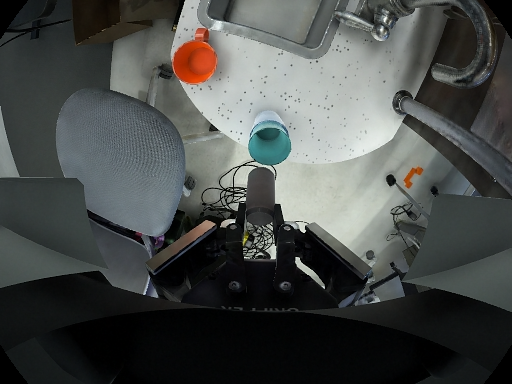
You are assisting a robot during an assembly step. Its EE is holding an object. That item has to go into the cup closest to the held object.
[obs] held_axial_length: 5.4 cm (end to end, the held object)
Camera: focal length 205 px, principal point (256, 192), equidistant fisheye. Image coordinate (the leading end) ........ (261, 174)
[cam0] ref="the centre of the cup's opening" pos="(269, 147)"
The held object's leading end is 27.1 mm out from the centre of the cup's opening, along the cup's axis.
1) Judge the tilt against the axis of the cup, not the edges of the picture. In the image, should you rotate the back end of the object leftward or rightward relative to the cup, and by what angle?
Rightward, 3°
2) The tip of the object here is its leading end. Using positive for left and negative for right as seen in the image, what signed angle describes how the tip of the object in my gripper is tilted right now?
-3°
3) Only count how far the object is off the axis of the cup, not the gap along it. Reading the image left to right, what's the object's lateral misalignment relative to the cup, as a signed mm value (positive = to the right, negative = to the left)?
-10 mm
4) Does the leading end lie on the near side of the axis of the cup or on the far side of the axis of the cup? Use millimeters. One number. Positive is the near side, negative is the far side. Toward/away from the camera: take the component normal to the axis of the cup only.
-18
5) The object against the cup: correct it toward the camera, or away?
toward the camera
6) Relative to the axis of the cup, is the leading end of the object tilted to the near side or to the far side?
Near side
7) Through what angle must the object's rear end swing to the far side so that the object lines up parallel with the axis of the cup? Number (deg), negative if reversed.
-13
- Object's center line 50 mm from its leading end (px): (259, 215)
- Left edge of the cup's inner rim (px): (249, 148)
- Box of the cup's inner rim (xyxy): [249, 128, 290, 164]
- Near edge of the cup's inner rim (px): (269, 128)
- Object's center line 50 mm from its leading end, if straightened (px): (261, 207)
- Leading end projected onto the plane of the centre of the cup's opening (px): (261, 162)
